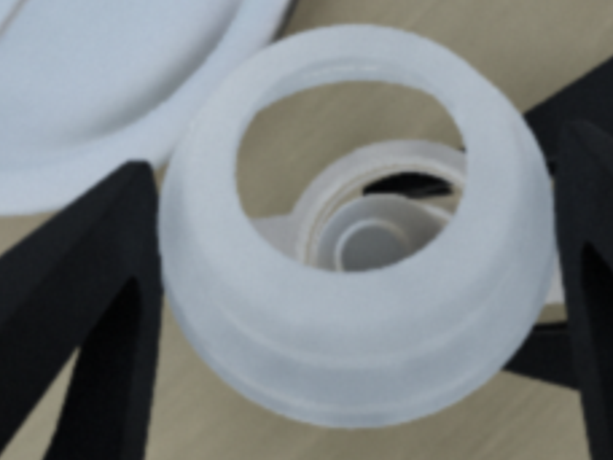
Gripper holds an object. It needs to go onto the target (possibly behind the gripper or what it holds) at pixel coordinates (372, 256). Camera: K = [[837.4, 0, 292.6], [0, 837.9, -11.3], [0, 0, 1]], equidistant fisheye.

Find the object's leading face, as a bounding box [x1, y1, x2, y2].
[164, 64, 553, 429]

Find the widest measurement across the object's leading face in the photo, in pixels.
391 px

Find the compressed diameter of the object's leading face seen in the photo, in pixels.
362 px

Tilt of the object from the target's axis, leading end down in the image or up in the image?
down

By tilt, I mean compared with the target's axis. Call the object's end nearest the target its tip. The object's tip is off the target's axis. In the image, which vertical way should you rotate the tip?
Up

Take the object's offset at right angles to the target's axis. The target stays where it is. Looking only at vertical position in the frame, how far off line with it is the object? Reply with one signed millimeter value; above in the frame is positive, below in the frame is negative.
+2 mm

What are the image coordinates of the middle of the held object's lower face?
(357, 232)

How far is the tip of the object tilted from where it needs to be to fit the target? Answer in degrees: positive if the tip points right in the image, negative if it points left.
-3.8°

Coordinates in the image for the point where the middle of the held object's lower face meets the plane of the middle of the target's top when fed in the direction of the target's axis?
(369, 241)
